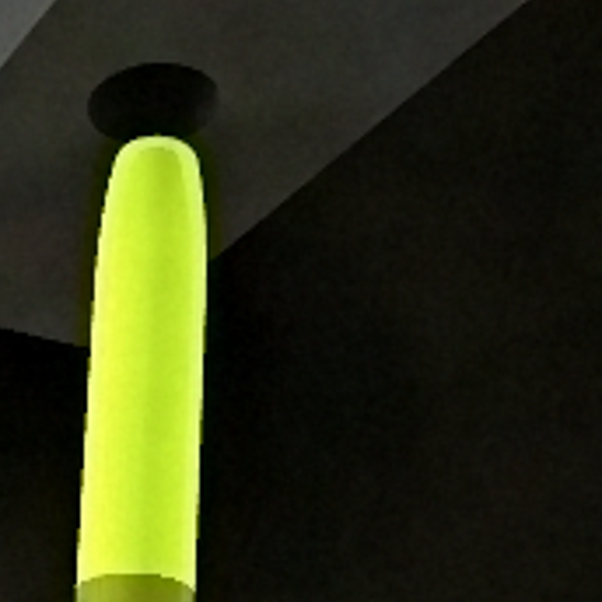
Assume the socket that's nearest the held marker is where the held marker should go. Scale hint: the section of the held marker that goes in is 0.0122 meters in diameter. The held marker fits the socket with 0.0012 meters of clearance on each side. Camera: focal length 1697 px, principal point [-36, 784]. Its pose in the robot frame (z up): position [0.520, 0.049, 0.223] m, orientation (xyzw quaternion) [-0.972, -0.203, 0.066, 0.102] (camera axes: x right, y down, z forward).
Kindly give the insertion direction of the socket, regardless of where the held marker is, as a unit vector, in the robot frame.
[-0.42, 0.91, 0.00]

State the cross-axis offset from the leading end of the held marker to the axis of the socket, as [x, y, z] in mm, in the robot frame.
[-0.3, -0.1, 3.7]

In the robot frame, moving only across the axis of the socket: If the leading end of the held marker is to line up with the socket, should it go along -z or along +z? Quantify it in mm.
3.7 mm +z

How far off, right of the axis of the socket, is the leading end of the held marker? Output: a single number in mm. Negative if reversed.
0.2

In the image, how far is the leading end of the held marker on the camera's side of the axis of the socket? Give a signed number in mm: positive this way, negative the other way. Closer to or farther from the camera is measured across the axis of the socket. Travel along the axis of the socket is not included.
-3.7

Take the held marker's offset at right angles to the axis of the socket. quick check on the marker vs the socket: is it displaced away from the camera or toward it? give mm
away from the camera, 3.7 mm

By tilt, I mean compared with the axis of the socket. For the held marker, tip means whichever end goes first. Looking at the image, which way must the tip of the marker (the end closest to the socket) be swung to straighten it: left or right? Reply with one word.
left

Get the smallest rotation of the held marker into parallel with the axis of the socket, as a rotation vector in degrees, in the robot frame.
[-1, 0, 4]
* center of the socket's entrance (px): [153, 105]
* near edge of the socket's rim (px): [151, 63]
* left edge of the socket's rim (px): [86, 111]
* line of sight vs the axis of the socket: 55.4 degrees
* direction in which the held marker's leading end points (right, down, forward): [0.07, -0.98, 0.20]
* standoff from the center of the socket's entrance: 3.7 mm
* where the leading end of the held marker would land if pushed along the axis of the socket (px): [155, 125]
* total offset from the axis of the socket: 3.7 mm
